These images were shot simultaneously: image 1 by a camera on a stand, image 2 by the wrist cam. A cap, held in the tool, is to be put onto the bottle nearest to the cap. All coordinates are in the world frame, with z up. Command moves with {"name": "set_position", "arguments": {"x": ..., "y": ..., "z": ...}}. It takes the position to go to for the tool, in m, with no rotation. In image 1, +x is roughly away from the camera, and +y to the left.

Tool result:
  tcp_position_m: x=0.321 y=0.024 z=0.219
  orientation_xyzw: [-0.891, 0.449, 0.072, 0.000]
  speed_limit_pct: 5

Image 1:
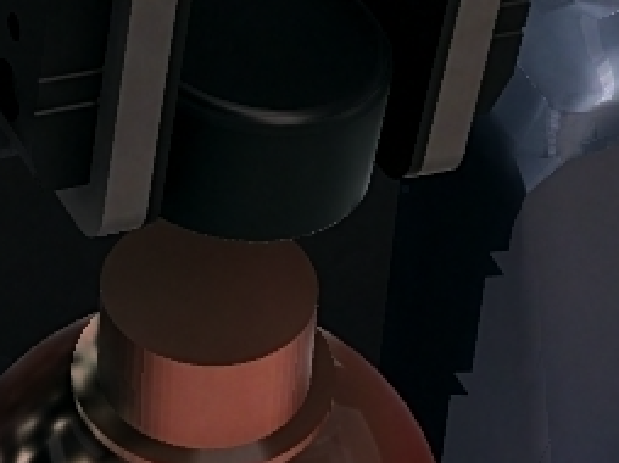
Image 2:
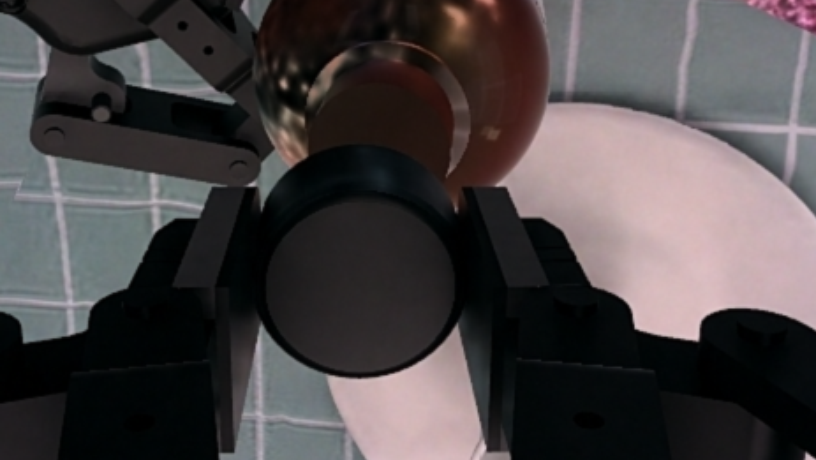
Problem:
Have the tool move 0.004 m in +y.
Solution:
{"name": "set_position", "arguments": {"x": 0.321, "y": 0.028, "z": 0.219}}
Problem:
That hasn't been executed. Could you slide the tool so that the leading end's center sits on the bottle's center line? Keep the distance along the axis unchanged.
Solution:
{"name": "set_position", "arguments": {"x": 0.324, "y": 0.026, "z": 0.219}}
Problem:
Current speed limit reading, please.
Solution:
5%
